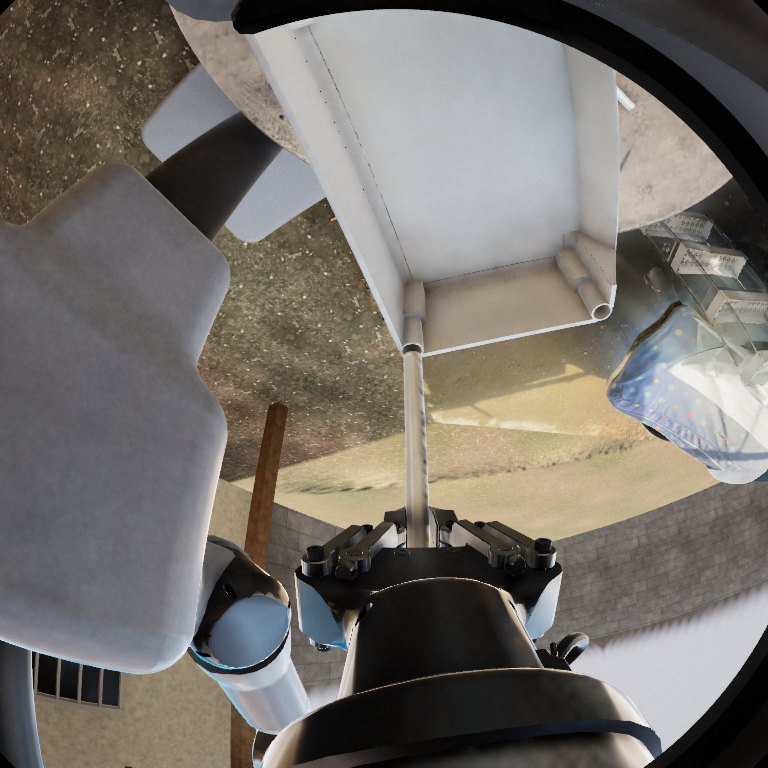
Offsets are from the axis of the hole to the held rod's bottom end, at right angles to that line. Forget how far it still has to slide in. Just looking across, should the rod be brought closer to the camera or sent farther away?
closer
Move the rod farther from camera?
No
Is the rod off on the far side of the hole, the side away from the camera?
Yes
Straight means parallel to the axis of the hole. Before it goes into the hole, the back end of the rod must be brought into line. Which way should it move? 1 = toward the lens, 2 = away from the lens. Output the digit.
1
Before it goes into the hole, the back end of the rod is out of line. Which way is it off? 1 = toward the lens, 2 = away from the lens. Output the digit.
2
